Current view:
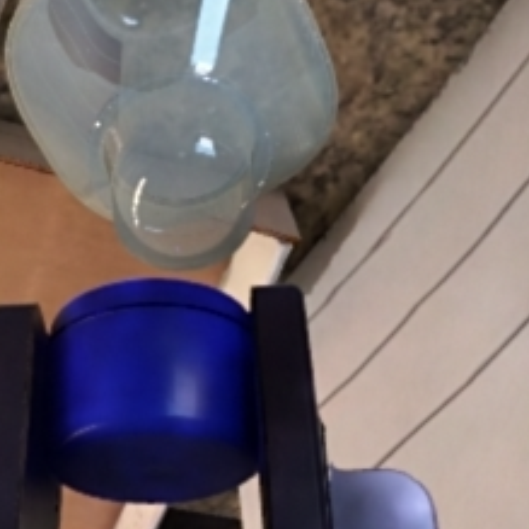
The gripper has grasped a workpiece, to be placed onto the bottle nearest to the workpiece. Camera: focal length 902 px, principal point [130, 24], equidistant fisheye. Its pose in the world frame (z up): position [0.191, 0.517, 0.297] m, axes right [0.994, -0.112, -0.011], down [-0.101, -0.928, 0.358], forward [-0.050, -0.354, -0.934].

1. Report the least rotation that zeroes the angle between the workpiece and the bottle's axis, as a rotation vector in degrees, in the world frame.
[-19, 2, 0]
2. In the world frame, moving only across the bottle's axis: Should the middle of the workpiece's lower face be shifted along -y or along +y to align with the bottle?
+y
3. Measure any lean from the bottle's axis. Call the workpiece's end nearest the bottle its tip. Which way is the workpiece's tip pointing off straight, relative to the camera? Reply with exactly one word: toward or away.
toward
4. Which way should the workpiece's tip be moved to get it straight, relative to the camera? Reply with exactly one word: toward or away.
away
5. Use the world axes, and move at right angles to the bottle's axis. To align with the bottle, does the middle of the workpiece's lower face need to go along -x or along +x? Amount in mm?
5.7 mm +x
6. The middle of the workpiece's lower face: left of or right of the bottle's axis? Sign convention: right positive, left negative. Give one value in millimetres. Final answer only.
-5.4
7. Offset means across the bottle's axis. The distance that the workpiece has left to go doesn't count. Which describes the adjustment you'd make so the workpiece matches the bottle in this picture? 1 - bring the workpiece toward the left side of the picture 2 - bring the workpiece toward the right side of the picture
2
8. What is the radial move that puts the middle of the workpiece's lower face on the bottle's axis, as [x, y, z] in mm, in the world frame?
[5.7, 3.7, 0.0]
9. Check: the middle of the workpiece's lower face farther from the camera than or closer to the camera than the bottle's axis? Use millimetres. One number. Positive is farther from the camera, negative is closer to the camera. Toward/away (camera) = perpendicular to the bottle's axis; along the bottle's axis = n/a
+4.0
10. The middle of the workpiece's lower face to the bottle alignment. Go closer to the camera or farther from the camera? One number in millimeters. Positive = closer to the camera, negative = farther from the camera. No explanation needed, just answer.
+4.0
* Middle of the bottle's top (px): [184, 214]
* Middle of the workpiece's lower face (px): [152, 330]
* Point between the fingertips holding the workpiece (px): [150, 331]
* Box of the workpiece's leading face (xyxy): [51, 274, 254, 376]
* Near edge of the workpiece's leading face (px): [148, 274]
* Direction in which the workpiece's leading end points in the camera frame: [0.00, -0.65, 0.76]
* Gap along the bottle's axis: 23.5 mm
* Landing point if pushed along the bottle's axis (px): [151, 236]
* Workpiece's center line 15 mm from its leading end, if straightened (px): [153, 405]
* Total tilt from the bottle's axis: 19°
